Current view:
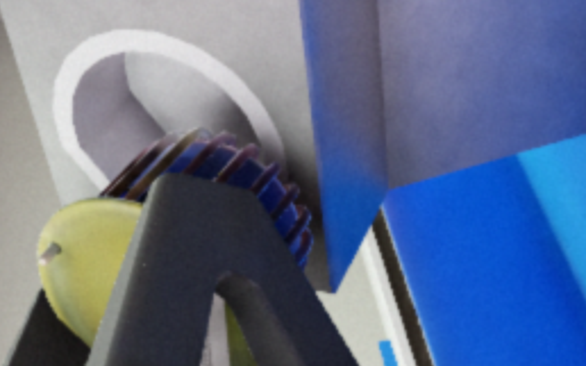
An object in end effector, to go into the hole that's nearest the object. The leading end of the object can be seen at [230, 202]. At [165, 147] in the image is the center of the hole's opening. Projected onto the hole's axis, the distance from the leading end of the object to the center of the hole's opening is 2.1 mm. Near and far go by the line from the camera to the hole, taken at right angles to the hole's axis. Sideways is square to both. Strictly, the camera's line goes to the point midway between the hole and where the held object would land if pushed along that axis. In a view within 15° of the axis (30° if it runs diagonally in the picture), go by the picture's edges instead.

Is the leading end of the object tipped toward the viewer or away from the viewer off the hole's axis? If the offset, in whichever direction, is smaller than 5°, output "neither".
neither
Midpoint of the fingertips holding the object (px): [138, 241]
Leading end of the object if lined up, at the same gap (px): [159, 154]
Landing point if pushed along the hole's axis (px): [235, 194]
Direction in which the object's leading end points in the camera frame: [0.48, -0.56, 0.68]

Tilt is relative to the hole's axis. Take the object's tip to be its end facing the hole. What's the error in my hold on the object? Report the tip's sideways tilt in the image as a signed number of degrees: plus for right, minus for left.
3°

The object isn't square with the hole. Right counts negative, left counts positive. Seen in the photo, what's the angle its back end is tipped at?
3°
